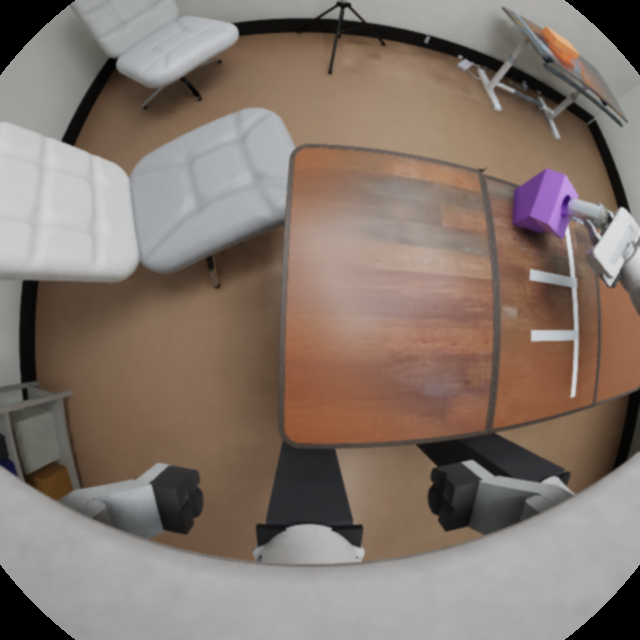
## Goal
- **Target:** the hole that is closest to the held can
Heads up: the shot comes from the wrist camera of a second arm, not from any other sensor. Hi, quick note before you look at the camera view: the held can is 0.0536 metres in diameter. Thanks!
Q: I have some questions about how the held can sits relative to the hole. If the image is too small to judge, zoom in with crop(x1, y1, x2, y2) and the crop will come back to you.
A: crop(530, 150, 630, 250)
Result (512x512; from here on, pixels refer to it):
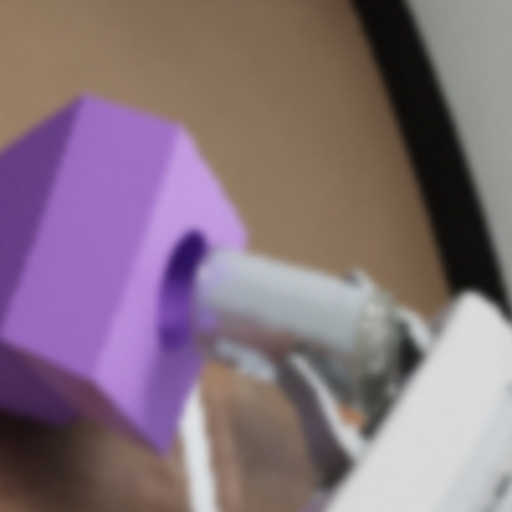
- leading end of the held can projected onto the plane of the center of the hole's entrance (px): [183, 290]
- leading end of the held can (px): [213, 303]
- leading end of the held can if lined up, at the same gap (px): [213, 305]
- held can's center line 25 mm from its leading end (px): [259, 316]

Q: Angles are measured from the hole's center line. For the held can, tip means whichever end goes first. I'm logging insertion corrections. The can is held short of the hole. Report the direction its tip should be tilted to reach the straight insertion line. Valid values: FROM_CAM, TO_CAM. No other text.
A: TO_CAM

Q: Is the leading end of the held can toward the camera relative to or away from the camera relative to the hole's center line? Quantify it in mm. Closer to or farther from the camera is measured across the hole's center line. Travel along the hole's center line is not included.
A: Unclear from this view: probably between 10.0 mm toward and 17.0 mm away. I'd look again from closer, or from another side.
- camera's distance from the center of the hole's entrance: 73.3 cm
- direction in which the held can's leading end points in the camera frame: [-0.24, -0.46, 0.86]

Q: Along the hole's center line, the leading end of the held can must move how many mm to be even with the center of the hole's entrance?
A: Hard to tell from this far: probably 0 to 37 mm. A closer look would settle it.

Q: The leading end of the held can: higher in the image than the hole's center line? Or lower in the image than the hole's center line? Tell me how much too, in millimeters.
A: Can't tell exactly from this view: probably between 8.0 mm higher and 2.0 mm lower. I'd look again from closer, or from another side.

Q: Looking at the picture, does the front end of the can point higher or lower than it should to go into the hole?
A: lower

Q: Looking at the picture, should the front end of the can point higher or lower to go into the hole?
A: higher
